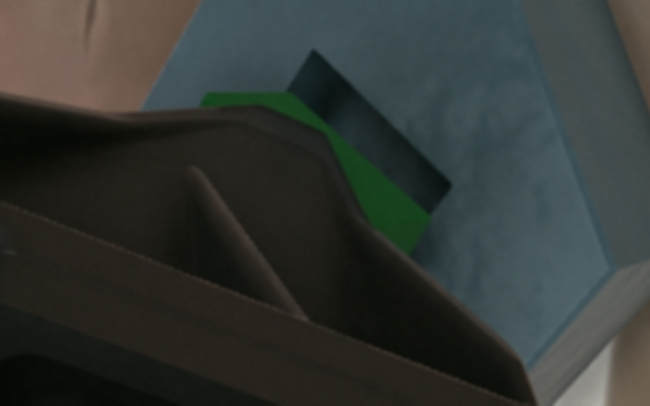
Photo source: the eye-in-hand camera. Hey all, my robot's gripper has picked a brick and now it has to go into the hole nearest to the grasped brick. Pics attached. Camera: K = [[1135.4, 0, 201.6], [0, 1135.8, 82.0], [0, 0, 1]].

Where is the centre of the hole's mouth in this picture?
[326, 190]

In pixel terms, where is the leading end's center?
[310, 233]

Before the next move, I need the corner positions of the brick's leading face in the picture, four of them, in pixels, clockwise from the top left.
[289, 90], [433, 217], [331, 380], [207, 246]

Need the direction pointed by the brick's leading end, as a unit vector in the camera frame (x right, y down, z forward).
[0.70, 0.00, 0.72]

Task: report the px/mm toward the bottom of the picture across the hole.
6.3

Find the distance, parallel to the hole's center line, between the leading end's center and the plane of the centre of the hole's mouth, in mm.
6.9 mm

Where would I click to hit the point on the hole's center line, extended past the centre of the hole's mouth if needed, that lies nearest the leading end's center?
[299, 194]

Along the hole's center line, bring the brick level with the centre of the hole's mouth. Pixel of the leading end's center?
[336, 228]

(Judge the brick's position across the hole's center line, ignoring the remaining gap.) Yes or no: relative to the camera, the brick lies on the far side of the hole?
No

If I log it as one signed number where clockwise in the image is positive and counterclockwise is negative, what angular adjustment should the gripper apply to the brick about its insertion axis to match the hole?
5°

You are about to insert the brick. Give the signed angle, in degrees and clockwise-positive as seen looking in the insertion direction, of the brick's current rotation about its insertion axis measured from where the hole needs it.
-5°

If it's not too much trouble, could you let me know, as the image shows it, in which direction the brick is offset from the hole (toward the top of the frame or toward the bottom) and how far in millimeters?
Toward the bottom of the frame, 6.2 mm

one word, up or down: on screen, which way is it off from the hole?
down
